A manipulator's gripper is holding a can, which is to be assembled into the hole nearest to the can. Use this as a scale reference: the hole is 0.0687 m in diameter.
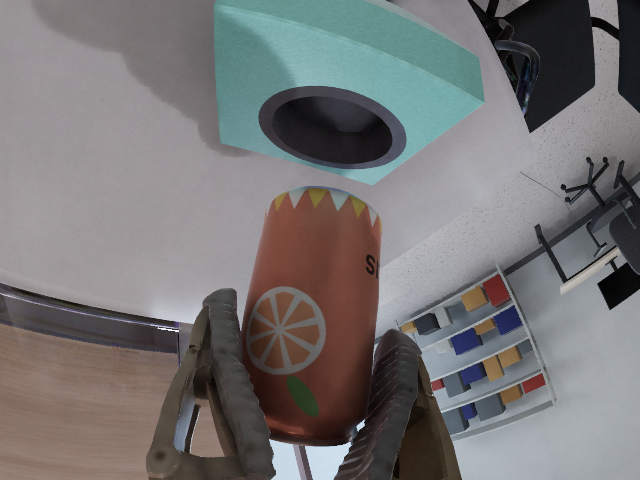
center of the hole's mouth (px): (331, 135)
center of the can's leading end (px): (324, 212)
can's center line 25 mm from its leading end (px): (318, 251)
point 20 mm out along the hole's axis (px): (324, 166)
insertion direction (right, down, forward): [0.19, -0.96, 0.20]
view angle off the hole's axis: 59°
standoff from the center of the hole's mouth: 39.2 mm
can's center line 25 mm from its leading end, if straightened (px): (316, 254)
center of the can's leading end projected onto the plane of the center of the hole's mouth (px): (336, 153)

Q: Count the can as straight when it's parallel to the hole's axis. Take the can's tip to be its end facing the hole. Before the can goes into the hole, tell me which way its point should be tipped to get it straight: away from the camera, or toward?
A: Toward

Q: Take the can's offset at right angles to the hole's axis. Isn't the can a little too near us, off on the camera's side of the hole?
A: No

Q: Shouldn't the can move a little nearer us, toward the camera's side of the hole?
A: Yes

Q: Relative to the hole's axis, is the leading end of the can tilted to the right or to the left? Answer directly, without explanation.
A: left

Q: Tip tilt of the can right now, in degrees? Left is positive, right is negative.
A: +3°
